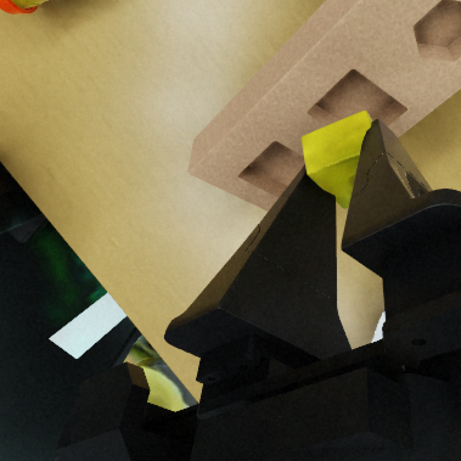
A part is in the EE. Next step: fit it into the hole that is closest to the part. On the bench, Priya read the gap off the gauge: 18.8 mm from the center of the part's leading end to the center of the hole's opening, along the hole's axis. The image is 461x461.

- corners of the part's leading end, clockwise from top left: (299, 135), (365, 108), (395, 151), (335, 173)
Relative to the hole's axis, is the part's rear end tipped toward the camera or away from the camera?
away
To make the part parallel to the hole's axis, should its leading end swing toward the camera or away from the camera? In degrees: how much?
away, 9°
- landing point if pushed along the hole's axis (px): (344, 112)
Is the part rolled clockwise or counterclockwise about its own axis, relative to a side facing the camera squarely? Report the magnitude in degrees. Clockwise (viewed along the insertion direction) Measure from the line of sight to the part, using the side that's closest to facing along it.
counterclockwise, 18°
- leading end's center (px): (349, 143)
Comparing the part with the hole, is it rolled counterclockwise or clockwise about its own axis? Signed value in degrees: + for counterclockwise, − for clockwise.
-20
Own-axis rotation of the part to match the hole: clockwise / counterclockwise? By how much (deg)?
counterclockwise, 20°
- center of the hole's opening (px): (357, 110)
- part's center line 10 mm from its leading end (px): (353, 164)
